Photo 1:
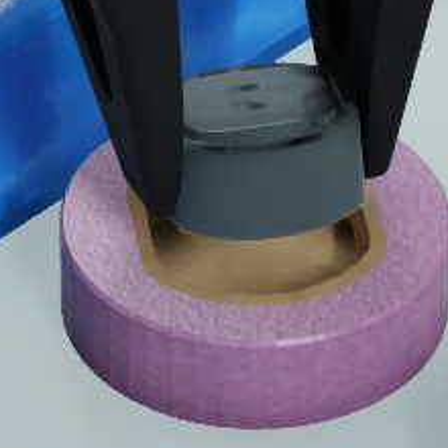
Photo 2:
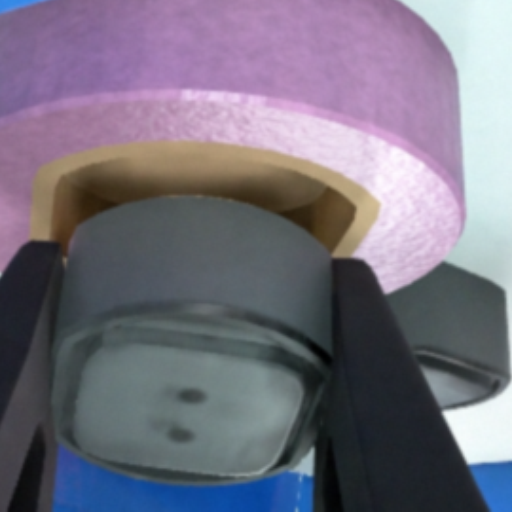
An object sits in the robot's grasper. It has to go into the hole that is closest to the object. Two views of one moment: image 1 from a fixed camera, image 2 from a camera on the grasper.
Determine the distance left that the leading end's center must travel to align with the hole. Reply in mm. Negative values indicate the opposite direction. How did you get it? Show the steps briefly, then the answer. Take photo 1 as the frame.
Leading end at (262, 199), hole at (255, 215)
Gap along the axis ≈ 4.7 mm
Pushed straight in, it lands at (262, 229)
Its miss has a component of 7.3 px right
Scale that way ≈ 8.03 px/mm
Offset = 7.3 / 8.03 = 0.9 mm
Answer: 0.9
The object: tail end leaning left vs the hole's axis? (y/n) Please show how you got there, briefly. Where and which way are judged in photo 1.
Leading end at (262, 199)
10 mm back along its center line: (255, 125)
If it were straight, that would be at (263, 136)
The difference has a component of 7.7 px left
At about 8.13 px/mm, that's 7.7 / 8.13 = 0.9 mm
Its tail end leans asin(0.9 / 10) = 5° that way, so its leading end points right
Answer: yes
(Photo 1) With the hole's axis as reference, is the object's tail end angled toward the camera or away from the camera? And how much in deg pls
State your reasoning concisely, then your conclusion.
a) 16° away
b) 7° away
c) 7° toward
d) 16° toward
Leading end at (262, 199)
10 mm back along its center line: (255, 125)
If it were straight, that would be at (263, 136)
The difference has a component of 13.7 px away from the camera
At about 5.04 px/mm, that's 13.7 / 5.04 = 2.7 mm
Its tail end leans asin(2.7 / 10) = 16° that way, so its leading end points toward the camera
Answer: a
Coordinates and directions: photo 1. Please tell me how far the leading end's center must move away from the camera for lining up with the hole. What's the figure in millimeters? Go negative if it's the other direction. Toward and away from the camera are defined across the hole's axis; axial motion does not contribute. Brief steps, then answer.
Photo 1: leading end at (262, 199), hole at (255, 215)
Photo 2: leading end at (195, 288), hole at (197, 230)
Let g be the gap along the axis, d the offset away from photo 1's camera, and s the offset to the right in photo 1
s ≈ 0.9 mm
In photo 1 it looks 2.0 mm out along the axis: 0.77 g + 0.63 d = 2.0
In photo 2 it looks 5.4 mm out along the axis: 0.91 g - 0.39 d + 0.12 s = 5.4
Solving: g = 4.7 mm, d = -2.6 mm
Answer: 2.6
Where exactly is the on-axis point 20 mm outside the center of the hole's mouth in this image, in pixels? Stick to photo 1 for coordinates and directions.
(256, 89)
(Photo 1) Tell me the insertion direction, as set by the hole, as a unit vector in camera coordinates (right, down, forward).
[0.02, 0.79, 0.61]
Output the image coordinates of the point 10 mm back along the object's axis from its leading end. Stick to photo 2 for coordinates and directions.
(189, 378)
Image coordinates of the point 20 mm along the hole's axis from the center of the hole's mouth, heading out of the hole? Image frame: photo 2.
(185, 444)
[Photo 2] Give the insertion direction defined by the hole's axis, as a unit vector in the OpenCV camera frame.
[0.04, -0.89, 0.45]
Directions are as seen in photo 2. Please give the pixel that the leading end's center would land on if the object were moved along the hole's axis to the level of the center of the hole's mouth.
(197, 241)
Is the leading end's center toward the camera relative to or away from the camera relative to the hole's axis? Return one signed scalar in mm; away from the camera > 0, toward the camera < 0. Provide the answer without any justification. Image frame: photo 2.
2.7
